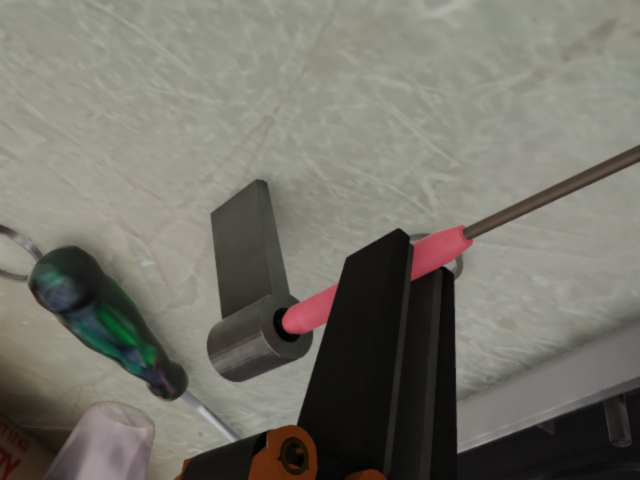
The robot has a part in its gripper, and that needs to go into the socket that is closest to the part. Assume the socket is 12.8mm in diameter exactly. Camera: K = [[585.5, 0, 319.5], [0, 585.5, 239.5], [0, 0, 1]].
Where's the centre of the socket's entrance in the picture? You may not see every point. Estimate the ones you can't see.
(287, 324)
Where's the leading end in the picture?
(289, 324)
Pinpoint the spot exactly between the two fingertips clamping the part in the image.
(398, 275)
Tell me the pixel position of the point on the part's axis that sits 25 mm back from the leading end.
(341, 299)
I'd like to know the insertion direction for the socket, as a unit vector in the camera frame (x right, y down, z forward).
[-0.67, 0.39, 0.62]
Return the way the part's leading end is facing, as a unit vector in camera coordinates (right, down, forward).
[-0.68, 0.40, 0.62]
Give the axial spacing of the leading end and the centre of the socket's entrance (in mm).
5.9 mm
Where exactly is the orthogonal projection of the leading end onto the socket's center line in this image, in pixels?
(298, 319)
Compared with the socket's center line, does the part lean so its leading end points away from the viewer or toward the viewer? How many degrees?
Toward, 0.5 degrees
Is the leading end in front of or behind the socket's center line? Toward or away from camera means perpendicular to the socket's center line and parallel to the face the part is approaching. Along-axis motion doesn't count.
In front
